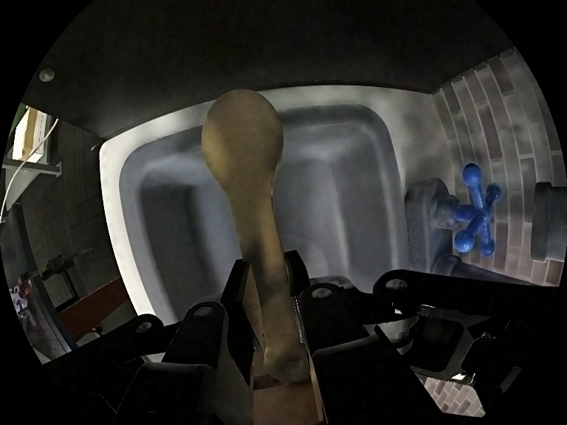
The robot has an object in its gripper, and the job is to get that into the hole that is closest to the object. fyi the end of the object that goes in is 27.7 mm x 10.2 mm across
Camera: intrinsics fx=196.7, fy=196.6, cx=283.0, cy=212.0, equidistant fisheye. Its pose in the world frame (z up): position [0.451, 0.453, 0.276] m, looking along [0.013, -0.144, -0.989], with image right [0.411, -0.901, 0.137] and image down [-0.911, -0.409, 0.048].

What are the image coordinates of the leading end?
(296, 376)
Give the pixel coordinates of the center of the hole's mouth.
(270, 380)
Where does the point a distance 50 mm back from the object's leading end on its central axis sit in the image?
(276, 301)
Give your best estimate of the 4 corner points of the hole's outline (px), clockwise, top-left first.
(246, 377), (293, 369), (296, 382), (246, 390)
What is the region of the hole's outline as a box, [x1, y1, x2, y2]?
[246, 369, 296, 390]
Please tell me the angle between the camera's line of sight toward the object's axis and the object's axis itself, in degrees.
46 degrees
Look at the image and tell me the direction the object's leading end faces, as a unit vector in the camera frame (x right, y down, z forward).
[0.21, 0.98, -0.07]
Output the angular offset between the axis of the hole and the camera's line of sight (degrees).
40 degrees
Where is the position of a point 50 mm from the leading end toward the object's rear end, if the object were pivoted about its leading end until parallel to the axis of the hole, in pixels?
(274, 309)
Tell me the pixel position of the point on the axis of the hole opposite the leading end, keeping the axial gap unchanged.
(269, 378)
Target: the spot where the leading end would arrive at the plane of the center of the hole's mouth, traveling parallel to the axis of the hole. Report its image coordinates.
(297, 378)
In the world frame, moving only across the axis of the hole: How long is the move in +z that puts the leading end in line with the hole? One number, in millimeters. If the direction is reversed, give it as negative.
-3.4
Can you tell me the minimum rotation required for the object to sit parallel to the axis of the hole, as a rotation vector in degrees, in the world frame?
[5, -7, 2]
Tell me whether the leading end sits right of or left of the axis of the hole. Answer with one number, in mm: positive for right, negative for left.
14.2
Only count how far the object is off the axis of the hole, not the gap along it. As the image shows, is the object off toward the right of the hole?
Yes
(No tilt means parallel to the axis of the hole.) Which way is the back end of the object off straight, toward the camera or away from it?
Away from the camera, by 8°.
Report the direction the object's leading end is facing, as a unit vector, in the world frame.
[-0.80, -0.58, 0.14]
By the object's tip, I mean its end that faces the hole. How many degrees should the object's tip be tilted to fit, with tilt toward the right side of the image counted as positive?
3°
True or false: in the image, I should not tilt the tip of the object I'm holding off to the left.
True
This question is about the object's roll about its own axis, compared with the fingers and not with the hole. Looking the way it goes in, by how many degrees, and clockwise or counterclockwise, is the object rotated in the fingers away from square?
It's rotated 5° clockwise away from square.
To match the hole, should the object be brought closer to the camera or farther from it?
Farther
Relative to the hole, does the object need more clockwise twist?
No.
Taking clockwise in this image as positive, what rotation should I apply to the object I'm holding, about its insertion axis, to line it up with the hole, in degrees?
-6°
